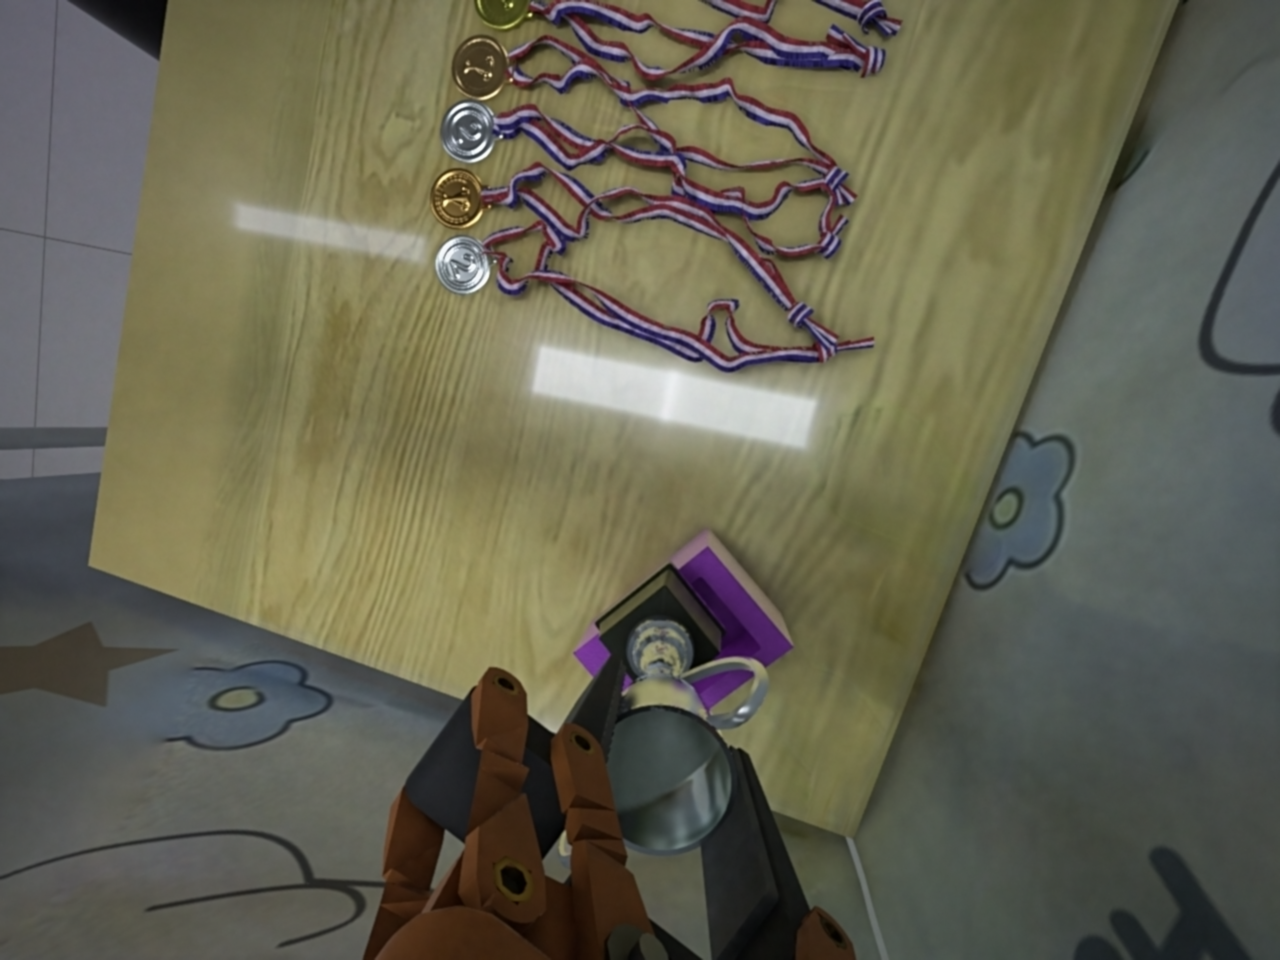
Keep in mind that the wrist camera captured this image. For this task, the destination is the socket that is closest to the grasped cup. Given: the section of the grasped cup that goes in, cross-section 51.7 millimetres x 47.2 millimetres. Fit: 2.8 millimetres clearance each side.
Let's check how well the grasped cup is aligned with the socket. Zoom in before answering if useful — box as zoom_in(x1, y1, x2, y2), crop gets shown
zoom_in(430, 350, 910, 830)
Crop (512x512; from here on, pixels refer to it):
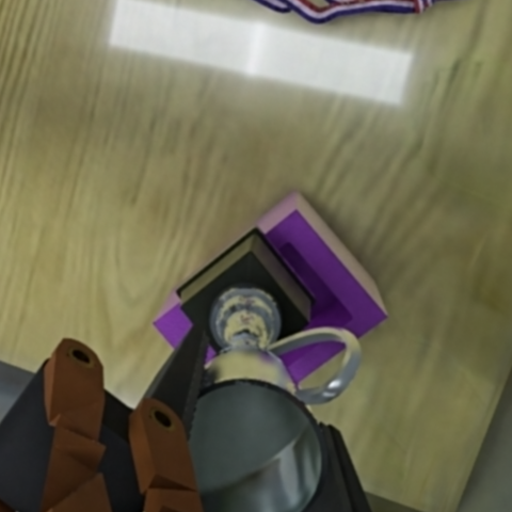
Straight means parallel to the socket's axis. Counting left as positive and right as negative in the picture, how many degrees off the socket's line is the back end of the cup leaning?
-3.4°
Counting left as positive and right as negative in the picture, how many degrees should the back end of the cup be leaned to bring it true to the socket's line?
3.4°
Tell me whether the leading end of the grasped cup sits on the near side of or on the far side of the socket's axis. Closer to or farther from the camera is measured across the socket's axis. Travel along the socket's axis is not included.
Near side
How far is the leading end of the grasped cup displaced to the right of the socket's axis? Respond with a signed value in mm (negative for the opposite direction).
-18.5
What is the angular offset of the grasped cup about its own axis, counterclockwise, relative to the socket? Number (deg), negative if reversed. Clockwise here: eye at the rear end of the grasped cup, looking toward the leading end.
-1.1
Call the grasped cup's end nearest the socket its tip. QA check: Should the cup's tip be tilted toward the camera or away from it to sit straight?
The tip should be tilted 5.3° toward the camera.
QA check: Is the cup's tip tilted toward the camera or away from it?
The tip is tilted 5.3° away from the camera.
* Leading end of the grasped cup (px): (245, 292)
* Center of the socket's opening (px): (279, 311)
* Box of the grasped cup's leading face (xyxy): [176, 223, 316, 360]
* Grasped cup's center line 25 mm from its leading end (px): (244, 308)
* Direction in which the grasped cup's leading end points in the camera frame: [0.06, -0.02, 1.00]
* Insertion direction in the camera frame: [0.13, -0.10, 0.99]
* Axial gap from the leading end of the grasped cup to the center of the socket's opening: 16.7 mm
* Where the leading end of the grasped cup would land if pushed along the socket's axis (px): (248, 280)
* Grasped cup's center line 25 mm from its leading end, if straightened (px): (240, 312)
